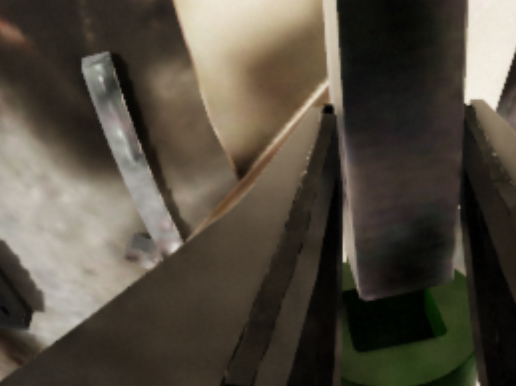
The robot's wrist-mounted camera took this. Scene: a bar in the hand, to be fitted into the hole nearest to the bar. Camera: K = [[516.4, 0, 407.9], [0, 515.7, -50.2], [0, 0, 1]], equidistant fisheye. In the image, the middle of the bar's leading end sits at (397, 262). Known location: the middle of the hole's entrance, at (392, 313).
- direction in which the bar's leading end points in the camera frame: [0.01, 0.97, 0.24]
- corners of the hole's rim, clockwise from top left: (339, 291), (424, 275), (449, 334), (355, 353)
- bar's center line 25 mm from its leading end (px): (394, 183)

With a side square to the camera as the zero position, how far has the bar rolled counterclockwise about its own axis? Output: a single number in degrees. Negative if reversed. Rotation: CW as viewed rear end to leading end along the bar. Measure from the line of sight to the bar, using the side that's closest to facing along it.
+14
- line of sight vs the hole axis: 37°
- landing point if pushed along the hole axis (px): (398, 298)

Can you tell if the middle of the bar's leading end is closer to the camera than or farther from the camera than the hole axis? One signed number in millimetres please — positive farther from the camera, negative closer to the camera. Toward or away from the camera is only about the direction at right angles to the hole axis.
+4.7
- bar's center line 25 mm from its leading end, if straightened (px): (393, 181)

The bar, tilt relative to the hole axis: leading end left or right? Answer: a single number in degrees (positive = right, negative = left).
0

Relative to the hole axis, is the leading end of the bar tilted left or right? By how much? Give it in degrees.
0°

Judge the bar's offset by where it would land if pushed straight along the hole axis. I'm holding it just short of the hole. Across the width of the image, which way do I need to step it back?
To the left.

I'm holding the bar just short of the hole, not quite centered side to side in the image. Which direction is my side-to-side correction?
Leftward.

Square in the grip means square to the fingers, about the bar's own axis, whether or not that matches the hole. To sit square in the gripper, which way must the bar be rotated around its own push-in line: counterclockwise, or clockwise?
It must be rotated clockwise, by 14 degrees.

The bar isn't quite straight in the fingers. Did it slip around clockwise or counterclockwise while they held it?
It slipped around counterclockwise, 14 degrees.
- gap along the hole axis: 14.5 mm

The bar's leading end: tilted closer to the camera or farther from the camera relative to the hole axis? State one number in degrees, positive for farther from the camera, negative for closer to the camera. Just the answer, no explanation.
+1
